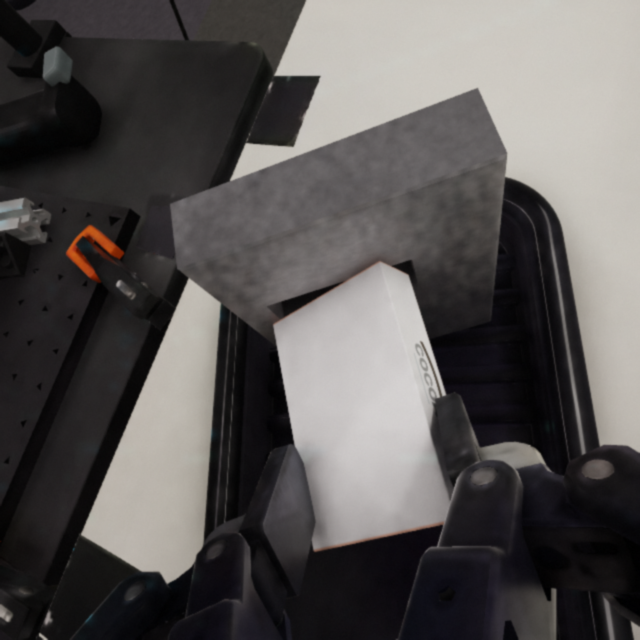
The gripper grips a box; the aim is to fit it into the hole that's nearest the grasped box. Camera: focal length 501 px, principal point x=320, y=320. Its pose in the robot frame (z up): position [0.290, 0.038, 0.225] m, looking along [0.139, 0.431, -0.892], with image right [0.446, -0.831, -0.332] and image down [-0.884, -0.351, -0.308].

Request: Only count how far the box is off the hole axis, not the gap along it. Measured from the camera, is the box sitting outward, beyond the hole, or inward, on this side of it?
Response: Outward
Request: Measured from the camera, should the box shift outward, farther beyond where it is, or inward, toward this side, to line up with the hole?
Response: Inward
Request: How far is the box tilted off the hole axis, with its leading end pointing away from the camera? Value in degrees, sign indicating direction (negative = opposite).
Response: 1
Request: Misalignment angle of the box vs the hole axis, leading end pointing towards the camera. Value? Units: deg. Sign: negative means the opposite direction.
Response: -1
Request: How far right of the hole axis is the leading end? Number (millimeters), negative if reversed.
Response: -2
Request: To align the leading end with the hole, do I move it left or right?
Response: Right
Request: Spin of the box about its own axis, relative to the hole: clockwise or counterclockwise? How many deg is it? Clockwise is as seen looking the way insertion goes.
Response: 25° counterclockwise
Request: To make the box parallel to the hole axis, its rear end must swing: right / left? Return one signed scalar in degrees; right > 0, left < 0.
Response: 0
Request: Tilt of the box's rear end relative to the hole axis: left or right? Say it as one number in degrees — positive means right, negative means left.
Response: 0
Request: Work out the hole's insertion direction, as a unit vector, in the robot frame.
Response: [0.76, 0.65, 0.00]
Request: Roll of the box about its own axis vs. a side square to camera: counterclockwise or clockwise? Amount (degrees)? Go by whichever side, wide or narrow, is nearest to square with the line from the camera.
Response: 34° counterclockwise
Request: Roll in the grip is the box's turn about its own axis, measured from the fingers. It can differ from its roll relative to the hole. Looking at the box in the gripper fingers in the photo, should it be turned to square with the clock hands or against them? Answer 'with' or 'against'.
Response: with
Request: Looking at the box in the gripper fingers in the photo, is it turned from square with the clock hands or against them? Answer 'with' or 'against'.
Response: against
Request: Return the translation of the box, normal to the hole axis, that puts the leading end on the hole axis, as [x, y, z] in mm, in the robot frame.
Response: [1.7, -2.0, 0.7]
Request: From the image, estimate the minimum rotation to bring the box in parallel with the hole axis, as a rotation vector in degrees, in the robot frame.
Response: [1, -1, 0]
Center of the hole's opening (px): x=343, y=294
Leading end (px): x=337, y=300
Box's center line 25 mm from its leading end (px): x=355, y=370
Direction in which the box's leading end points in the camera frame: [-0.20, -0.89, 0.40]
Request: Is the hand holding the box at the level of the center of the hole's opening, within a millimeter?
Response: Yes
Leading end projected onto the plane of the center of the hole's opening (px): x=337, y=297
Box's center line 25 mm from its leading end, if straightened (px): x=355, y=371
